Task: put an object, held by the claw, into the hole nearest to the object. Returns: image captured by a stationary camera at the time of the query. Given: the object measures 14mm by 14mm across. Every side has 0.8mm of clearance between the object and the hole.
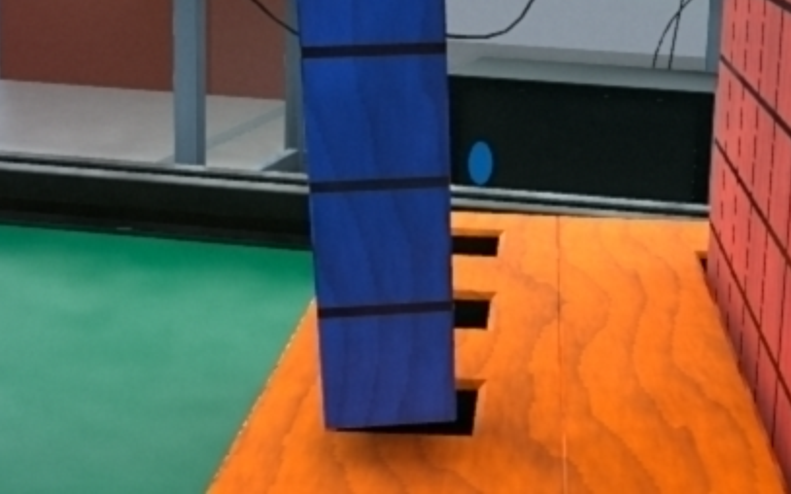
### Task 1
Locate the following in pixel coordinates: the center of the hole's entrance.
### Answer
(410,404)
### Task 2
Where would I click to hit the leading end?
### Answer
(390,391)
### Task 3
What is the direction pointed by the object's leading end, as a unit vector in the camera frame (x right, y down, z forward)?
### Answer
[-0.01, 0.94, 0.34]
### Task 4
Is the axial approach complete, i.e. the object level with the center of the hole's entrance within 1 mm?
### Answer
no
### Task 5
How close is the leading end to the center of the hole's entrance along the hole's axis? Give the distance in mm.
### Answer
5 mm
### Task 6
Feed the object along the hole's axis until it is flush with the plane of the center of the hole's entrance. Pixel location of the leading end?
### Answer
(389,433)
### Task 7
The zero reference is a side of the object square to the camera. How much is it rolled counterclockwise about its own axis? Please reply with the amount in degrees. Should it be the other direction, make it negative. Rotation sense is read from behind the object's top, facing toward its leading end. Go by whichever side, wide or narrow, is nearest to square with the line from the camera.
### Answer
-0.9
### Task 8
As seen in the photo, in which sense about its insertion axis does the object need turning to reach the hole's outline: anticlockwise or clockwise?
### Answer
clockwise
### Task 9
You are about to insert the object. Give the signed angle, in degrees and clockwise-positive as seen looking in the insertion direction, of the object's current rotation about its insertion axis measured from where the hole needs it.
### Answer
-7.0°
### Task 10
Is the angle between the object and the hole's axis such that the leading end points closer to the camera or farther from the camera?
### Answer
farther
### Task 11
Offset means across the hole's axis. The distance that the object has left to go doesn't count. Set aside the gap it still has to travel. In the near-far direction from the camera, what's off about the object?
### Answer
It's too near the camera.
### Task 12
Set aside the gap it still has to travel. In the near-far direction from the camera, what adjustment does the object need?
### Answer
Move it farther from the camera.
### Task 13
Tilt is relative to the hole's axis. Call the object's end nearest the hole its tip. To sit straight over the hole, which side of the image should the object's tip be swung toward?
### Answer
Left
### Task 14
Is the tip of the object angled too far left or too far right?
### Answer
Too far right
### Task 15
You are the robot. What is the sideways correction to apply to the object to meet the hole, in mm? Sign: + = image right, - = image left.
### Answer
+2 mm
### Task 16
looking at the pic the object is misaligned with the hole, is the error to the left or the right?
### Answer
to the left
